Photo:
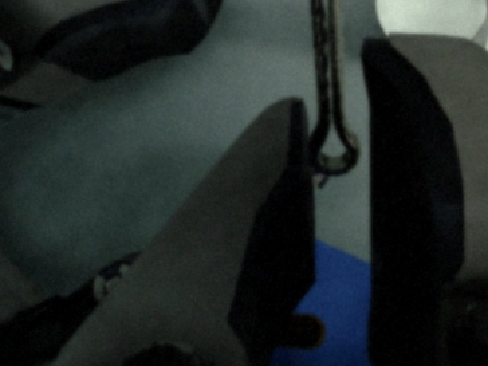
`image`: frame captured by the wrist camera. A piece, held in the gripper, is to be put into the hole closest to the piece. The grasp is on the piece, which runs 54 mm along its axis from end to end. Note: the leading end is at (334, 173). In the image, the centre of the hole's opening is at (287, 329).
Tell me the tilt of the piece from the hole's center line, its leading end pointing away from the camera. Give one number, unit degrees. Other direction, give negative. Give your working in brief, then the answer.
Leading end at (334, 173)
20 mm back along its center line: (328, 49)
If it were straight, that would be at (354, 52)
The difference has a component of 0.6 px farther from the camera
At about 3.54 px/mm, that's 0.6 / 3.54 = 0.2 mm
Its rear end leans asin(0.2 / 20) = 1° that way, so its leading end points closer to the camera
=> -1
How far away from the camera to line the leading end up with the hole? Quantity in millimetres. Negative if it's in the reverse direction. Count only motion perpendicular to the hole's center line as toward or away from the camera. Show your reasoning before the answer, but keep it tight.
Leading end at (334, 173), hole at (287, 329)
Gap along the axis ≈ 29.9 mm
Pushed straight in, it lands at (311, 323)
Its miss has a component of 9.8 px farther from the camera
Scale that way ≈ 4.55 px/mm
Offset = 9.8 / 4.55 = 2.2 mm
=> -2.2
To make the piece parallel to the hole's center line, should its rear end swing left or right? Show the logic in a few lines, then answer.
Leading end at (334, 173)
20 mm back along its center line: (328, 49)
If it were straight, that would be at (354, 52)
The difference has a component of 25.7 px left
At about 7.58 px/mm, that's 25.7 / 7.58 = 3.4 mm
Its rear end leans asin(3.4 / 20) = 10° that way, so its leading end points right
=> right
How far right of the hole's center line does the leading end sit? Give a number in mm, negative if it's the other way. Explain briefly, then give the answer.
Leading end at (334, 173), hole at (287, 329)
Gap along the axis ≈ 29.9 mm
Pushed straight in, it lands at (311, 323)
Its miss has a component of 22.7 px right
Scale that way ≈ 6.27 px/mm
Offset = 22.7 / 6.27 = 3.6 mm
=> 3.6
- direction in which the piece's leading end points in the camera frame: [0.00, 0.85, 0.53]
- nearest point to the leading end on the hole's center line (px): (308, 178)
